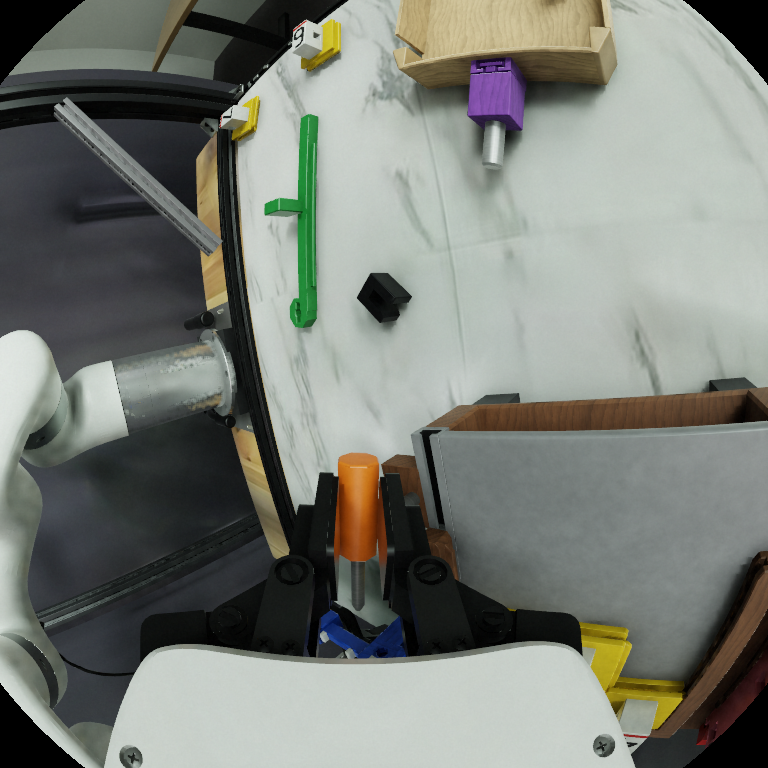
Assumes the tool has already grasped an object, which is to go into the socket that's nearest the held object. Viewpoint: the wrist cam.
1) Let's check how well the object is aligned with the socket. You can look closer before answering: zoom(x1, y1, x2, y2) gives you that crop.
zoom(290, 540, 410, 660)
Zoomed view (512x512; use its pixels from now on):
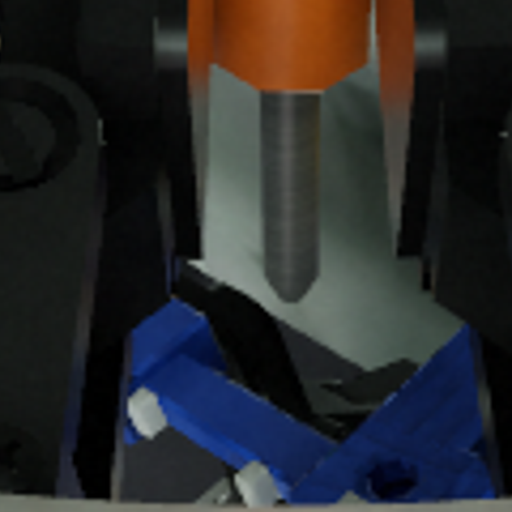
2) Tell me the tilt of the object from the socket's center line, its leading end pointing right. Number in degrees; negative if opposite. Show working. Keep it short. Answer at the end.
Leading end at [291, 295]
30 mm back along its center line: [289, 93]
If it were straight, that would be at [218, 97]
The difference has a component of 68.7 px right
At about 10.0 px/mm, that's 68.7 / 10.0 = 6.9 mm
Its rear end leans asin(6.9 / 30) = 13° that way, so its leading end points left
Answer: -13
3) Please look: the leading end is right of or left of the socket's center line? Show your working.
Leading end at [291, 295], socket at [389, 474]
Gap along the axis ≈ 39.0 mm
Pushed straight in, it lands at [368, 487]
Its miss has a component of 25.1 px left
Scale that way ≈ 7.97 px/mm
Offset = 25.1 / 7.97 = 3.1 mm
Answer: Left
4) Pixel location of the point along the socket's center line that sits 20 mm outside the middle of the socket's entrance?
[354, 383]
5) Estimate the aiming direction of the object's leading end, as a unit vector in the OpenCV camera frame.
[-0.03, 0.99, 0.13]
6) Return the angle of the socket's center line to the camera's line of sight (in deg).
38 deg
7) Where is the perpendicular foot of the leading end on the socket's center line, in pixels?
[316, 281]
